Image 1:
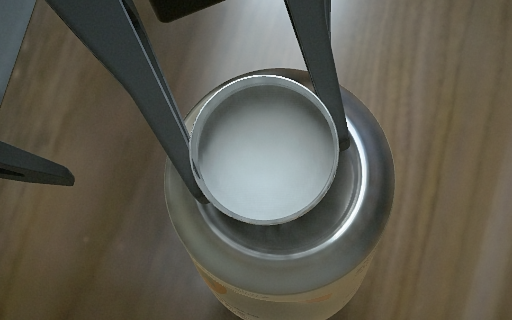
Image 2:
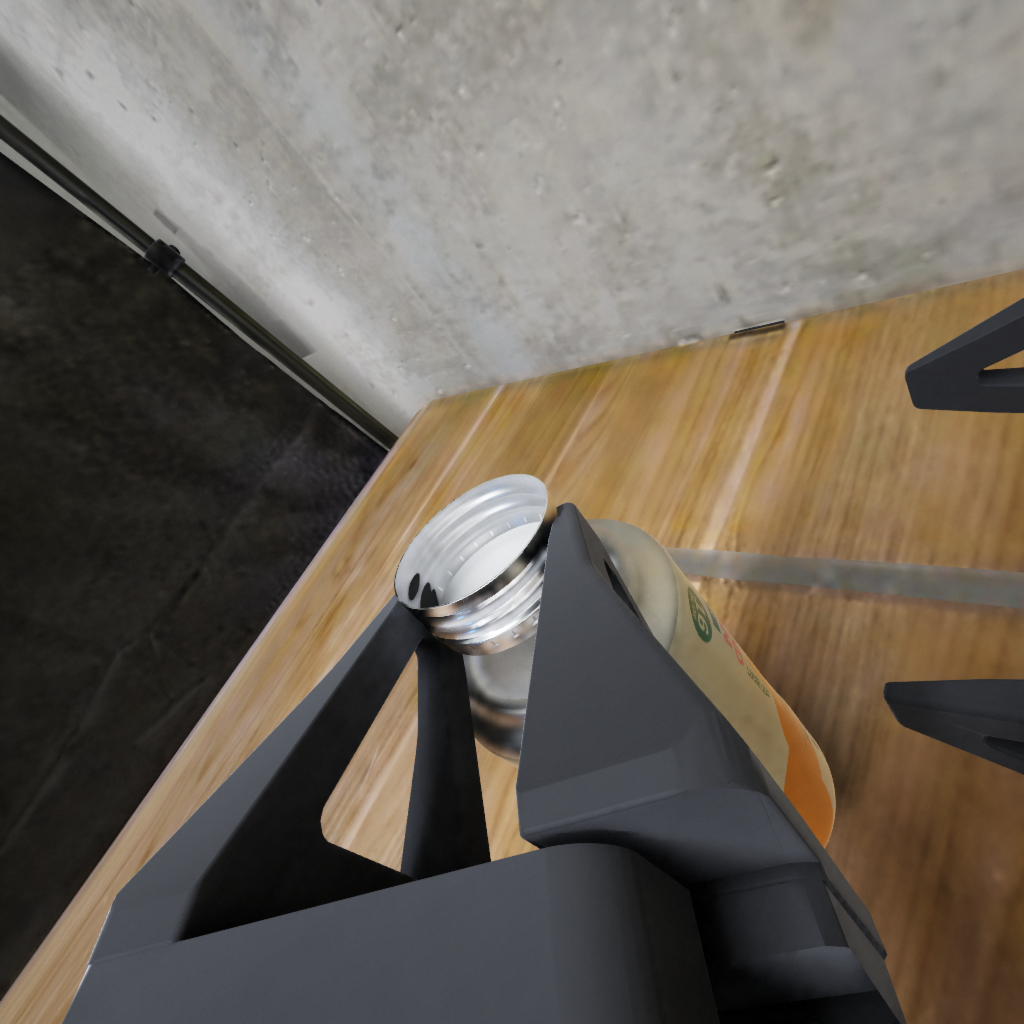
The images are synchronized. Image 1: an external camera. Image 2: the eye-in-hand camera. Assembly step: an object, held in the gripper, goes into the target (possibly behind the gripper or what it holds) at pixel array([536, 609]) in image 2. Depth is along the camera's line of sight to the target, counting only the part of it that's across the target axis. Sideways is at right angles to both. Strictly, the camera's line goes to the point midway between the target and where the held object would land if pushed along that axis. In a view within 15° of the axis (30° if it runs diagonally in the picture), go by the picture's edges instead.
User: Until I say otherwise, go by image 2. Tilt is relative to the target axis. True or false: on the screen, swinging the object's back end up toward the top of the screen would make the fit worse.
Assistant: True

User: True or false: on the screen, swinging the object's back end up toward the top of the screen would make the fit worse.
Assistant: True

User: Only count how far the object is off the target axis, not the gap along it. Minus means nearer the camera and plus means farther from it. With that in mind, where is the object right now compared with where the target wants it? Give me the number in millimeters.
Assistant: -4.0 mm

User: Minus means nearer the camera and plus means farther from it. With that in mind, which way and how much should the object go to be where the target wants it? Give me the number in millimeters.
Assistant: +4.0 mm

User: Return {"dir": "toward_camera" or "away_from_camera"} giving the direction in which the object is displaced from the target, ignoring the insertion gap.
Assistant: {"dir": "toward_camera"}

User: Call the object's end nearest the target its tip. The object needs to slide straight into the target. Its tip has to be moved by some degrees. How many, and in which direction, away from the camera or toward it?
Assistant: 3.7 degrees, away from the camera.
